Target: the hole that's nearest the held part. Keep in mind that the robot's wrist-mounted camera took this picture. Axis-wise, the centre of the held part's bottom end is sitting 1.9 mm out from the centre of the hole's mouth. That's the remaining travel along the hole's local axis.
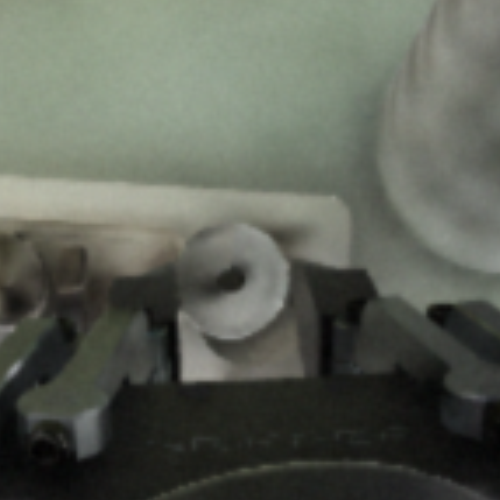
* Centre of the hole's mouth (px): (252, 307)
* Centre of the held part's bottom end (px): (229, 283)
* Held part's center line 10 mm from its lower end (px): (230, 279)
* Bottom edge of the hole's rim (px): (253, 366)
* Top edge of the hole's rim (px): (251, 249)
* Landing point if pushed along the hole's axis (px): (228, 285)
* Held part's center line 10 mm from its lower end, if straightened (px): (230, 275)
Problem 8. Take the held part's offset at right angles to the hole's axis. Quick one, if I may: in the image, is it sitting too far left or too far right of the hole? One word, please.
left
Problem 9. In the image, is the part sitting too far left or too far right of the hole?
Left
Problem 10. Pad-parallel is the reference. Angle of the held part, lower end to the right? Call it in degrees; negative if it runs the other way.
0
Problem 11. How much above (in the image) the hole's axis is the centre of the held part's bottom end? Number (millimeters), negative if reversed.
5
